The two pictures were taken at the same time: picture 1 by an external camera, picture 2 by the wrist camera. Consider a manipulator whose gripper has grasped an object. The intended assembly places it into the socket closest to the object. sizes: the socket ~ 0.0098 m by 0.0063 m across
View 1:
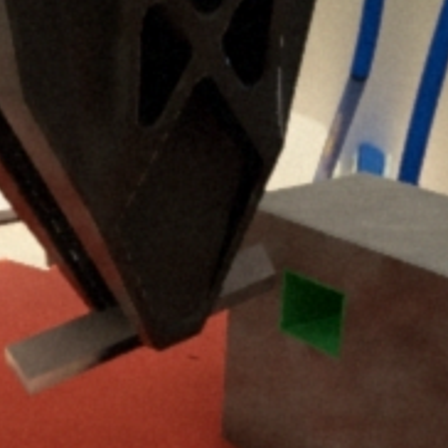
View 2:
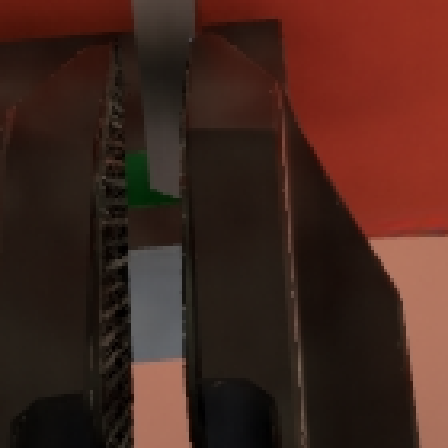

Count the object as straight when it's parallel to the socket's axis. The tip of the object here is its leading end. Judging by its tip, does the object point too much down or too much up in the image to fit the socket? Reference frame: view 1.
up

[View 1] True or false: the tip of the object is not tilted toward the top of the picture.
False

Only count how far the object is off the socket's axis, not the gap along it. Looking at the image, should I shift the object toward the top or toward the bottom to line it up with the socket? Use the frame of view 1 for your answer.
Shift it toward the bottom of the image.
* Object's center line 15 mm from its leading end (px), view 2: (175, 76)

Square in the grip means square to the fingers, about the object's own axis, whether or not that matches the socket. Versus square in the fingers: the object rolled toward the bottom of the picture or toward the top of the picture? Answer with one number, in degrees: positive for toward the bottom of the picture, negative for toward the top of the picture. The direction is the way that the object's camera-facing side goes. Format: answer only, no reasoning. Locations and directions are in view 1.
+15
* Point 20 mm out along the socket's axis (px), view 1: (149, 351)
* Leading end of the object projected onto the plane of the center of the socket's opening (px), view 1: (291, 257)
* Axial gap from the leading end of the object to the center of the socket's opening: 2.5 mm
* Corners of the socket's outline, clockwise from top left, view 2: (90, 158), (188, 150), (191, 200), (91, 209)
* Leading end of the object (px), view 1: (272, 261)
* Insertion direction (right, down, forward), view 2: [0.02, 0.75, 0.66]

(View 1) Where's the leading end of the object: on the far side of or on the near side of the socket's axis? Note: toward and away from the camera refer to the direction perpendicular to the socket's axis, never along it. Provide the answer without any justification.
Far side

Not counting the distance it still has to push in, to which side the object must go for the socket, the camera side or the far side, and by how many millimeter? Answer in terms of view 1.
To the camera side, 2.0 mm.
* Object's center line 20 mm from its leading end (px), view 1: (109, 329)

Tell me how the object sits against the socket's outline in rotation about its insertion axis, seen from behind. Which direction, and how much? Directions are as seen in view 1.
Clockwise, 16 degrees
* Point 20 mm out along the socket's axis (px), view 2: (125, 41)
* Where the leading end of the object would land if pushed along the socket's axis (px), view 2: (184, 214)
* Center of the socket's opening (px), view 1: (311, 312)
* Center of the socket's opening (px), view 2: (140, 179)

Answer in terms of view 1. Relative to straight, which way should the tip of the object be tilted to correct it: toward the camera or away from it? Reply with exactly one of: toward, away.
away

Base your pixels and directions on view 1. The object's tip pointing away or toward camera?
toward
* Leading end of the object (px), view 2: (183, 198)
